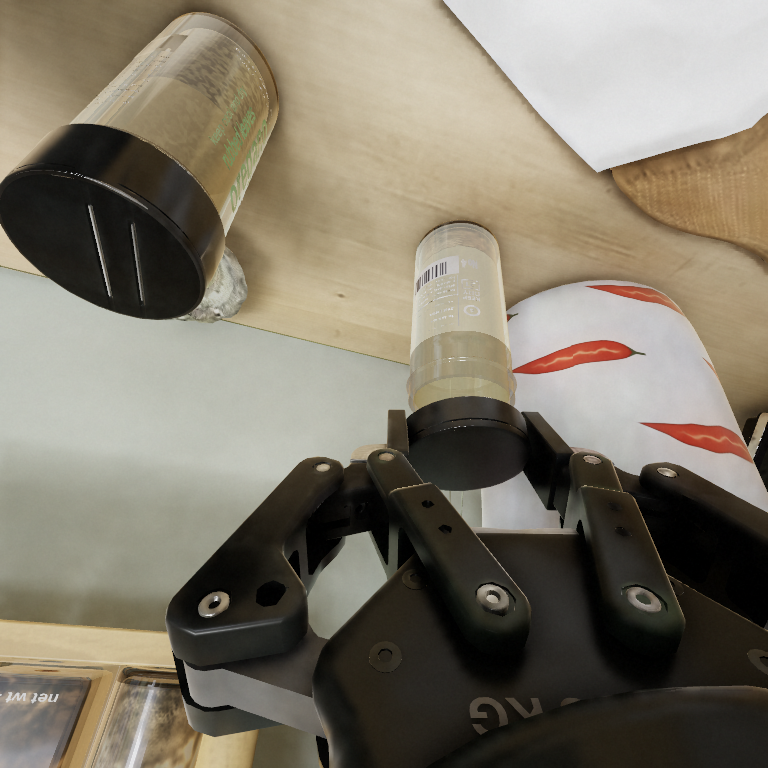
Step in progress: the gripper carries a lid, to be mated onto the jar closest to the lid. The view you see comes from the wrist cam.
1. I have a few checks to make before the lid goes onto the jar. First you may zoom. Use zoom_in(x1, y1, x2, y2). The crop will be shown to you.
zoom_in(350, 280, 580, 510)
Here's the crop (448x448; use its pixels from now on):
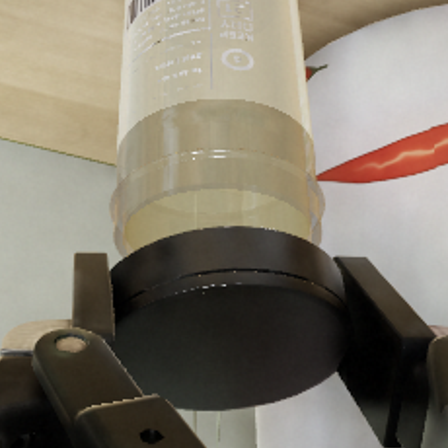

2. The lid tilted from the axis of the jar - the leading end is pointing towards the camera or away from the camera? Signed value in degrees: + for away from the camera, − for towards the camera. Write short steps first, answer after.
If it were straight, the lid would be seen about 64° from end-on
It's seen about 57° from end-on
Its back end leans 64 - 57 = 7° towards the camera, so its leading end points away from the camera
=> 7

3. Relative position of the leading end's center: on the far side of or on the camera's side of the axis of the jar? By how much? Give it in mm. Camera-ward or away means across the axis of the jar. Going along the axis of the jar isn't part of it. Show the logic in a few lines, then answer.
Leading end at (216, 301), jar at (215, 240)
Gap along the axis ≈ 16.4 mm
Pushed straight on, it lands at (214, 233)
Its miss has a component of 7.7 px towards the camera
Scale that way ≈ 2.29 px/mm
Offset = 7.7 / 2.29 = 3.4 mm
=> 3.4 mm to the camera's side

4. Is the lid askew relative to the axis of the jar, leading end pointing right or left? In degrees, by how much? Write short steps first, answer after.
Leading end at (216, 301)
10 mm back along its center line: (222, 343)
If it were straight, that would be at (217, 345)
The difference has a component of 4.8 px right
At about 5.07 px/mm, that's 4.8 / 5.07 = 0.9 mm
Its back end leans asin(0.9 / 10) = 5° that way, so its leading end points left
=> 5° left

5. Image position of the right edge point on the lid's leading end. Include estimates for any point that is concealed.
(341, 290)

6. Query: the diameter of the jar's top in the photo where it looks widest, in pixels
209

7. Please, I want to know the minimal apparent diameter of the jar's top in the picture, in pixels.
103

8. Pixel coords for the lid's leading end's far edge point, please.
(219, 360)

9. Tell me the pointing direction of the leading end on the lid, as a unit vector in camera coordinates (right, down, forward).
[0.01, -0.76, 0.65]

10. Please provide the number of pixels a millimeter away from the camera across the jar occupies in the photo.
2.3

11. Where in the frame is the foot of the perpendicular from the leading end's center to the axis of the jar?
(217, 307)
